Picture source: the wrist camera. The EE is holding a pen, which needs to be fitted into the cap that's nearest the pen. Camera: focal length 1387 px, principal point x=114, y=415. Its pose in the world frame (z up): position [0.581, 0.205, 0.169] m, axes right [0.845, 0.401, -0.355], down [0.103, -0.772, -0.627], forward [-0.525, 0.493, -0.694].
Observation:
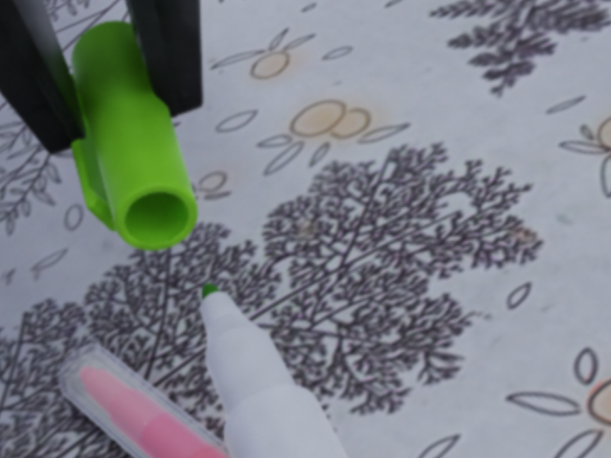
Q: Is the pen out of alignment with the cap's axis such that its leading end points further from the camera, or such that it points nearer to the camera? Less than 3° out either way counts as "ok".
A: ok

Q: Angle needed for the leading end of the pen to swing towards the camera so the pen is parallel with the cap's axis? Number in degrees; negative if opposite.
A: 1

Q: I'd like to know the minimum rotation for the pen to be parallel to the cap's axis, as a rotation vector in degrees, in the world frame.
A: [0, 0, -6]

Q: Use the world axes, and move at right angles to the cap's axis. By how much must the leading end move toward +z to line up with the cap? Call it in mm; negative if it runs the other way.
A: -8.9

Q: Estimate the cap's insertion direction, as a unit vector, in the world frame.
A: [-0.56, 0.83, 0.00]

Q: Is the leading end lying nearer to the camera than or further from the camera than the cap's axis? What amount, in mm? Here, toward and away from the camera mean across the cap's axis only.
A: 9.3 mm nearer

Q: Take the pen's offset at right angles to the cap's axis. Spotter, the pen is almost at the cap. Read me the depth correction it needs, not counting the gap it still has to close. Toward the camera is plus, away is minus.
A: -9.3 mm

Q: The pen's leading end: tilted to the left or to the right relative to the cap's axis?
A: left

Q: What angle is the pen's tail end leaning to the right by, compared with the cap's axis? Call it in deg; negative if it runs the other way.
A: 6

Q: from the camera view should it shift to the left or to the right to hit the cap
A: to the left

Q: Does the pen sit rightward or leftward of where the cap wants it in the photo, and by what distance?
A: Rightward, 3.6 mm

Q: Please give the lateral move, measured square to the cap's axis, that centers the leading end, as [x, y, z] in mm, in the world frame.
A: [-3.8, -2.6, -8.9]
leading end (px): x=206, y=284
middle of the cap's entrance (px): x=156, y=218
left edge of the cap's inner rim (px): x=126, y=227
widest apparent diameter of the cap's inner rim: 64 px
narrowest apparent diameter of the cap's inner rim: 50 px
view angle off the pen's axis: 41°
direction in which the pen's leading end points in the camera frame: [-0.23, -0.66, 0.72]
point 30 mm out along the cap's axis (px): x=198, y=372
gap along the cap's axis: 26.3 mm
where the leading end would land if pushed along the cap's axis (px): x=167, y=154
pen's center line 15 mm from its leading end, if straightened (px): x=233, y=374
